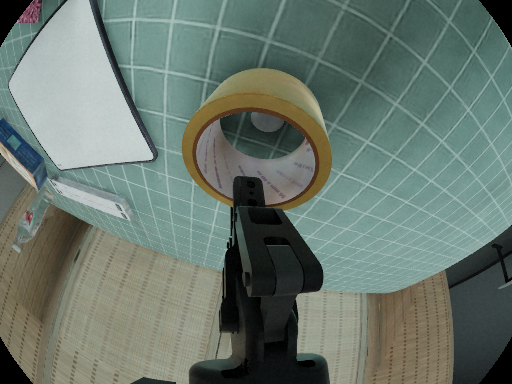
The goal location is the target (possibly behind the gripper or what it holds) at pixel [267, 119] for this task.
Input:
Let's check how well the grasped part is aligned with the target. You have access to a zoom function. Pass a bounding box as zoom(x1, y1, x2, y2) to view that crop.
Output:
zoom(200, 30, 350, 180)
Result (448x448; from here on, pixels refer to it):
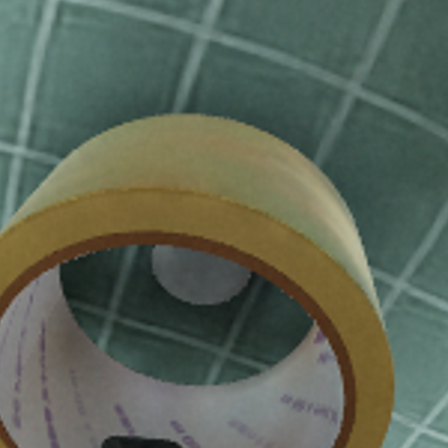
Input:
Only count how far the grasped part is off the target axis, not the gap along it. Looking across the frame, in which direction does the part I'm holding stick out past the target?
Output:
To the left.
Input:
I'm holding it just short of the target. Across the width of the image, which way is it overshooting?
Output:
To the left.
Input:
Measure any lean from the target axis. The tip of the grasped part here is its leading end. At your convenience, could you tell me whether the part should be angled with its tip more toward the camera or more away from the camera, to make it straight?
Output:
Toward
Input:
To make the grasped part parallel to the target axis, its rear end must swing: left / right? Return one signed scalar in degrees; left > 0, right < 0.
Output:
0.3
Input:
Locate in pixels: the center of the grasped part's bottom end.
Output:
[189, 280]
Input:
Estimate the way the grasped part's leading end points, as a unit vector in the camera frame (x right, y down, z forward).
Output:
[0.14, -0.74, 0.66]
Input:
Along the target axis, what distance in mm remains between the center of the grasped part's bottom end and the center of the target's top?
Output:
8.1 mm
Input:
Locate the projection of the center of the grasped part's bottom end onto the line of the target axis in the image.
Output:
[197, 280]
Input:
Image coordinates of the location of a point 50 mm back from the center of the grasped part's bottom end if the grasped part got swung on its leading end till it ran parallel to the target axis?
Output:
[161, 401]
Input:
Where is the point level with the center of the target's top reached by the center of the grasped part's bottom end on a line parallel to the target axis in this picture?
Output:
[192, 266]
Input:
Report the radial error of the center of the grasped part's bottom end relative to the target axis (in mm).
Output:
2.1 mm
